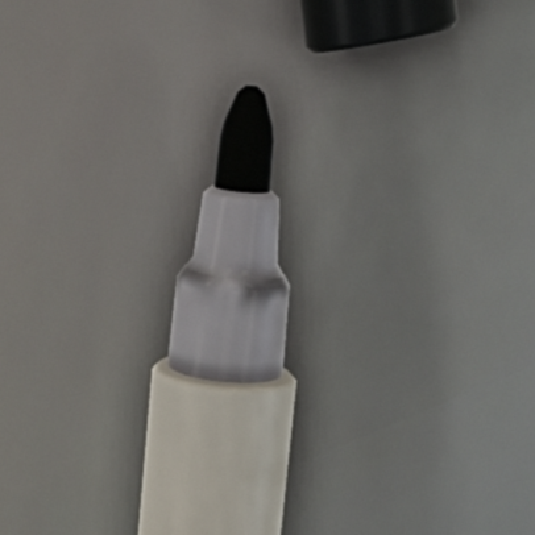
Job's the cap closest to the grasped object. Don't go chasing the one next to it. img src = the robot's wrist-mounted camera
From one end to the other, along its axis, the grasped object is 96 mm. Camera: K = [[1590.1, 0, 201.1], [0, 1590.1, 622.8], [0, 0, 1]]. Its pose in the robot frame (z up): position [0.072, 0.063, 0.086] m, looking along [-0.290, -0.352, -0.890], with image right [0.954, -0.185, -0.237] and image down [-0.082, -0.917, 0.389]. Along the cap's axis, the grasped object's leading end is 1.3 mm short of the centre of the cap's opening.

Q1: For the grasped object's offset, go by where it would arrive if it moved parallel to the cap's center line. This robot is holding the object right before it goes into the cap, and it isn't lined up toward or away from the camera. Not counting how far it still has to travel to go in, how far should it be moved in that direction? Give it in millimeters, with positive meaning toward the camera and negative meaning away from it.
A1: -3.0 mm

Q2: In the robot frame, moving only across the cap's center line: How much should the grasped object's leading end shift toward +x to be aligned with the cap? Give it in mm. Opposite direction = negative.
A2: 8.7

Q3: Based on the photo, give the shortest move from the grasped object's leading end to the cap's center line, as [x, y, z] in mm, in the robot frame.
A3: [8.7, -0.1, -4.6]

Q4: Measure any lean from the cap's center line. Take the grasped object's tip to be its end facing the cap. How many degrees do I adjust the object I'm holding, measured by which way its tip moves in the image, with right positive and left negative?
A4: -15°

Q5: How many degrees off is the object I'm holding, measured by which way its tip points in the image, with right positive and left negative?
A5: 15°

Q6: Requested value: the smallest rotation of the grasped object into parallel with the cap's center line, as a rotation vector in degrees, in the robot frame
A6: [3, 0, 15]

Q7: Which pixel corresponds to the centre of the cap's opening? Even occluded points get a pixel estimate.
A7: [382, 39]

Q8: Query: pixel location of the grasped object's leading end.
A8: [251, 85]

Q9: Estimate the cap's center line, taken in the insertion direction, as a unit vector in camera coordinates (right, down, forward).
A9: [-0.17, -0.92, -0.36]

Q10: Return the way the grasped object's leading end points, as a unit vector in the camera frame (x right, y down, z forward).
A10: [0.09, -0.92, -0.38]

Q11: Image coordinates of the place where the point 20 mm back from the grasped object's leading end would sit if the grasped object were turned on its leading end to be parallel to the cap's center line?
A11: [295, 366]

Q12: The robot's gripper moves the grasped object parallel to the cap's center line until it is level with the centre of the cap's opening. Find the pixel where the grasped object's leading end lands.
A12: [248, 65]

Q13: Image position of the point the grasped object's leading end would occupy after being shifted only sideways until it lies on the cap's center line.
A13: [384, 59]

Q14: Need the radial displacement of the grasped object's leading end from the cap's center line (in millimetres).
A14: 9.9
